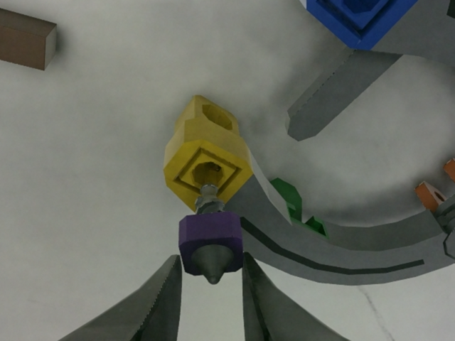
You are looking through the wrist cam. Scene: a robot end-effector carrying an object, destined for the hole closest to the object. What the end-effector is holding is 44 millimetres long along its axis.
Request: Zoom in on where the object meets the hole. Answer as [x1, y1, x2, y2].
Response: [140, 130, 270, 260]
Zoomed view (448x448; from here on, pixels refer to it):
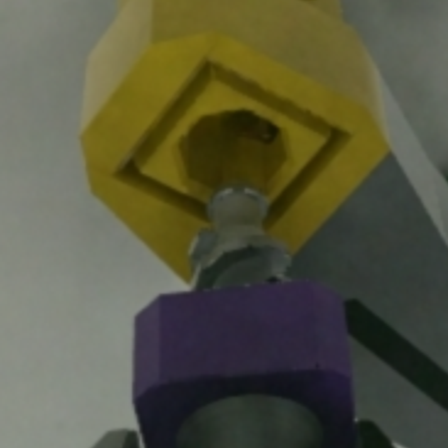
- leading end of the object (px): (236, 192)
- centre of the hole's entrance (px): (233, 156)
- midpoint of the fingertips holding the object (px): (253, 412)
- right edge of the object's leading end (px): (263, 191)
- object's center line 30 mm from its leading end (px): (248, 404)
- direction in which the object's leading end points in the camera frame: [-0.07, -0.68, 0.73]
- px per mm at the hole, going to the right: 8.7
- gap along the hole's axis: 1.2 mm
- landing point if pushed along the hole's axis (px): (236, 185)

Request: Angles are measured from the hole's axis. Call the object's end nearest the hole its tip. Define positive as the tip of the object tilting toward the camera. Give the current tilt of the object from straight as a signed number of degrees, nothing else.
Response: 4

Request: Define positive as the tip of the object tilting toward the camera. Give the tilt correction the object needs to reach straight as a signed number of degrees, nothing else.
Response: -4

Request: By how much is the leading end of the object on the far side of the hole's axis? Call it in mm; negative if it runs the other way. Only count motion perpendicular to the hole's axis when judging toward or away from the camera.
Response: 4.4

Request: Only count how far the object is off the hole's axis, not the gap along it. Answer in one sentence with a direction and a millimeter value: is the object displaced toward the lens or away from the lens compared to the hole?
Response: It is displaced 4.4 mm away from the lens.
